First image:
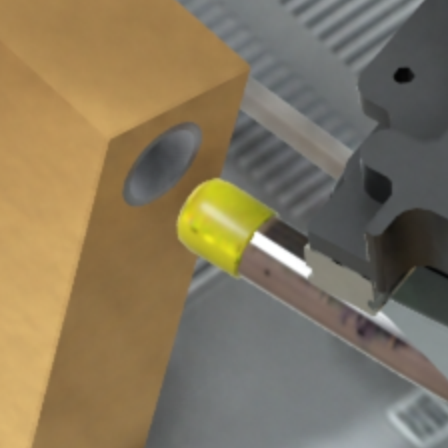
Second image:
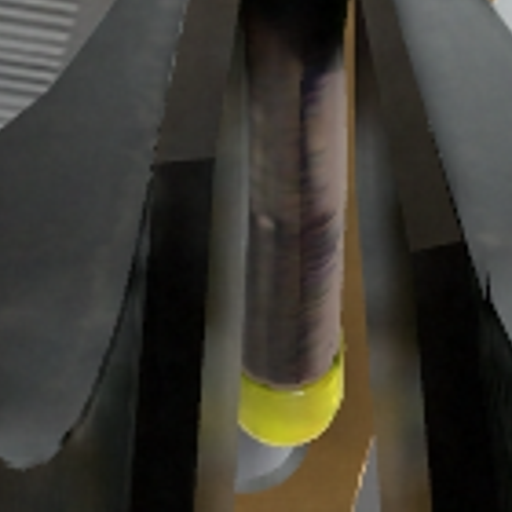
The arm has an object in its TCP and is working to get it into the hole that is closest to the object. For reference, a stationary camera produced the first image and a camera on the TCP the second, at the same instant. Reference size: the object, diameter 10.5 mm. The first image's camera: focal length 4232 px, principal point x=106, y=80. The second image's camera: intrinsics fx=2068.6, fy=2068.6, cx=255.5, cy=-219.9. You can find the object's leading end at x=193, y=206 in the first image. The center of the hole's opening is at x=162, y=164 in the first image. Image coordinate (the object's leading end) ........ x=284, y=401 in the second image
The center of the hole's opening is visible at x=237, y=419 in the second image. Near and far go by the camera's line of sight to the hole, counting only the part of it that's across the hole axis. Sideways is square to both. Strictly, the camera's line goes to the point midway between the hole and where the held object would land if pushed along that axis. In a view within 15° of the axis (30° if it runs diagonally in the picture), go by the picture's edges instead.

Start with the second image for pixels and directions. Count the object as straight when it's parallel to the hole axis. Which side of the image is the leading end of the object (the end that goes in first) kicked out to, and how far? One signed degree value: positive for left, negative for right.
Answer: -12°
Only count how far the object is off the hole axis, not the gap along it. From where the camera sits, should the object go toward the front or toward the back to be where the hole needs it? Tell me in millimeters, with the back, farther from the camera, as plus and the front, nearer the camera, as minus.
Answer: +1.2 mm
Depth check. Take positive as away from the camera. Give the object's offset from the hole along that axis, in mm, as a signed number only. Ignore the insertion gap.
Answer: -1.2
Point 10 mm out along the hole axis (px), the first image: x=212, y=209
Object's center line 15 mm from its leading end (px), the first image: x=284, y=262
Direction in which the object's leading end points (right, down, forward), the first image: [-0.80, -0.49, 0.35]
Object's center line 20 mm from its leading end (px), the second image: x=285, y=284
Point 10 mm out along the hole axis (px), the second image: x=258, y=370
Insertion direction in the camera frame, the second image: [-0.20, 0.67, 0.72]
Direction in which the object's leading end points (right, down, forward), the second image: [0.00, 0.70, 0.71]
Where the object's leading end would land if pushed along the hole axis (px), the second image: x=263, y=445
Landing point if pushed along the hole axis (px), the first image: x=148, y=164
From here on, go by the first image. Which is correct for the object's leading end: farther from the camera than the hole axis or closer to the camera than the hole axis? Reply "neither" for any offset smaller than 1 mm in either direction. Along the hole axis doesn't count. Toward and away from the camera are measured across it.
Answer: Closer
